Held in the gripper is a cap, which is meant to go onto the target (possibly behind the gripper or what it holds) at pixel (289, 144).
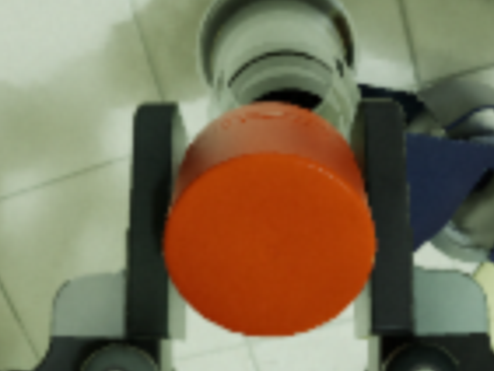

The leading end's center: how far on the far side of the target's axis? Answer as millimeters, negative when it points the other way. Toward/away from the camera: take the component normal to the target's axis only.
5
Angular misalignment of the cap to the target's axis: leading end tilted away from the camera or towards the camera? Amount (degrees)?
Towards, 2 degrees
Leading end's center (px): (269, 189)
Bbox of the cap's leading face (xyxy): [178, 101, 359, 267]
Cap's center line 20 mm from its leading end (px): (269, 245)
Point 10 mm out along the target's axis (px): (291, 164)
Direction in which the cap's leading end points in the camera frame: [0.03, -0.46, 0.89]
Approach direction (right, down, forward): [0.02, -0.43, 0.90]
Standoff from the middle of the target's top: 7 mm
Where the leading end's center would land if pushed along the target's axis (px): (268, 172)
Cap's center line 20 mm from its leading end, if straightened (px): (271, 242)
